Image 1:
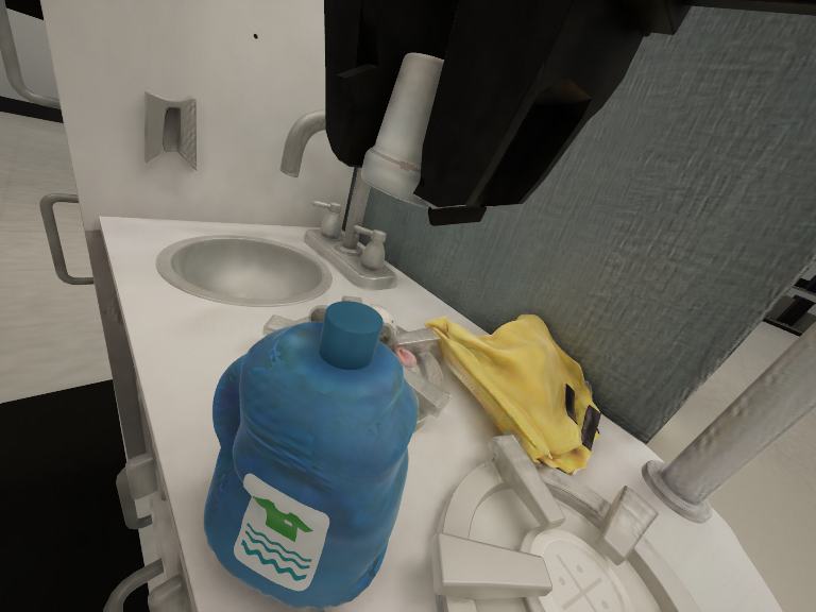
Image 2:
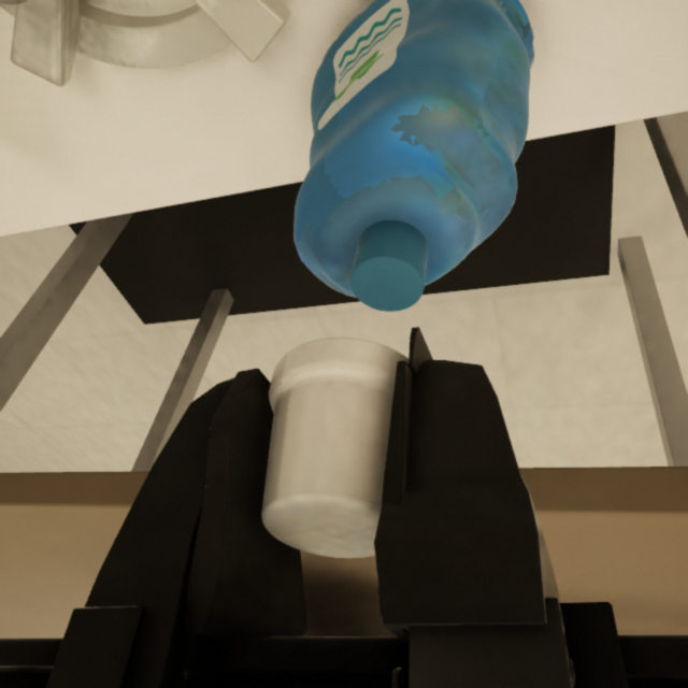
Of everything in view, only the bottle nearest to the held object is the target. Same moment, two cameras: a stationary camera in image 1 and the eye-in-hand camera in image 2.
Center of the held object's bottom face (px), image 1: (412, 193)
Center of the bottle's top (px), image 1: (355, 314)
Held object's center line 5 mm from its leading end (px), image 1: (419, 171)
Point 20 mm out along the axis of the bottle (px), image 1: (373, 243)
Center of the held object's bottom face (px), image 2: (350, 387)
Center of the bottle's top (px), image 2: (386, 286)
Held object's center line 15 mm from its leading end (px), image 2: (338, 471)
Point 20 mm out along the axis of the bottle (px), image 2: (374, 360)
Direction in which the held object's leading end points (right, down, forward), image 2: [0.11, -0.74, 0.66]
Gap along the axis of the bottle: 32.6 mm
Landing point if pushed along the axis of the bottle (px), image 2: (375, 256)
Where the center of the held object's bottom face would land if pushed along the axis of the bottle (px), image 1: (378, 310)
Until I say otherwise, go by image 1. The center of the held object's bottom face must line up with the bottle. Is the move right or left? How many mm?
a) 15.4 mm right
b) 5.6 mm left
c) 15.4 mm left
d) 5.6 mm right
b
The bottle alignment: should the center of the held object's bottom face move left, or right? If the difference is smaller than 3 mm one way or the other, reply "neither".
Left
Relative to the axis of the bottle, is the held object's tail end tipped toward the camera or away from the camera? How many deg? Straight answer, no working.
2° toward
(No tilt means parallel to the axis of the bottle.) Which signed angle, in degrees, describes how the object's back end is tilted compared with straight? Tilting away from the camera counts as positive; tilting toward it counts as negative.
-2°
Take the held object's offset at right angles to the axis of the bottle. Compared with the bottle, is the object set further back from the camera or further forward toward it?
Further back
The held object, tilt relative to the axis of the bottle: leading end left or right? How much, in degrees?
1° left
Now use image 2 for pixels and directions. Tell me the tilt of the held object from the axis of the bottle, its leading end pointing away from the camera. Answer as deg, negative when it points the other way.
0
